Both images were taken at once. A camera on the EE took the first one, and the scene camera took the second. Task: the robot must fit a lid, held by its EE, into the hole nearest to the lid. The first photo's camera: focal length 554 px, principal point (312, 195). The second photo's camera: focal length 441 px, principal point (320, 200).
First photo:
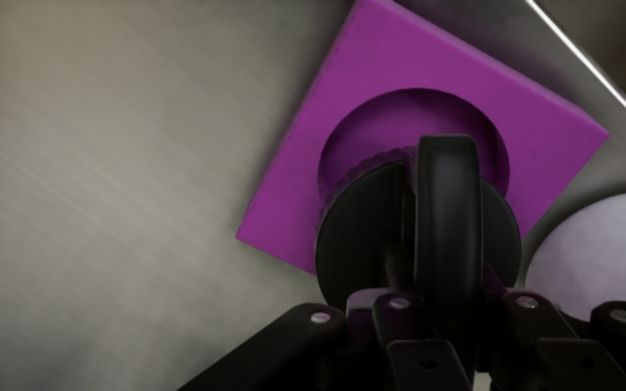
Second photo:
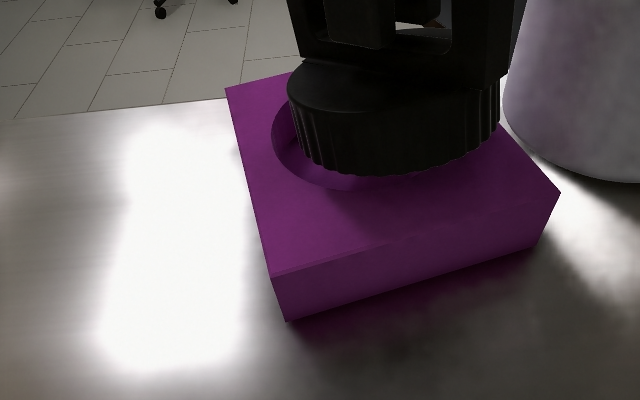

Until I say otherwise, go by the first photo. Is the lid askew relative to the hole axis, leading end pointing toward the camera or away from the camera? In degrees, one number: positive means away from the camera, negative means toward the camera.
12.0
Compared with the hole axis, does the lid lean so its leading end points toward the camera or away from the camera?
away
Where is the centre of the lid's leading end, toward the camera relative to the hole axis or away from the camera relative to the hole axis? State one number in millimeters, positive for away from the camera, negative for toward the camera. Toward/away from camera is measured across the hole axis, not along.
17.9
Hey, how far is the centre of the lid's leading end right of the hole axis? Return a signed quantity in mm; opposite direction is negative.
-4.3
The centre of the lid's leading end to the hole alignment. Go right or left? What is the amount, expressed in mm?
right, 4.3 mm
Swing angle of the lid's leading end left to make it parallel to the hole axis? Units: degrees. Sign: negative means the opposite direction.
-6.4
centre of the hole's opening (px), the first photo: (411, 180)
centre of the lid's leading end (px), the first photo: (408, 239)
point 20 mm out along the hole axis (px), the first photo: (416, 206)
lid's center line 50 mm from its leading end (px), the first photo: (436, 296)
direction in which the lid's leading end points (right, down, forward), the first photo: [0.01, -0.24, 0.97]
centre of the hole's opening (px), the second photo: (358, 124)
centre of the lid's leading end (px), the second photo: (394, 121)
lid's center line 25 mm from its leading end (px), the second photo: (386, 52)
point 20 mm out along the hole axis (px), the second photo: (356, 81)
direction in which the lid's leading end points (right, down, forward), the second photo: [0.20, 0.78, 0.59]
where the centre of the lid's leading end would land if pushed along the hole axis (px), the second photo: (393, 145)
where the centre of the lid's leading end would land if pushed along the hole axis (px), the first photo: (406, 223)
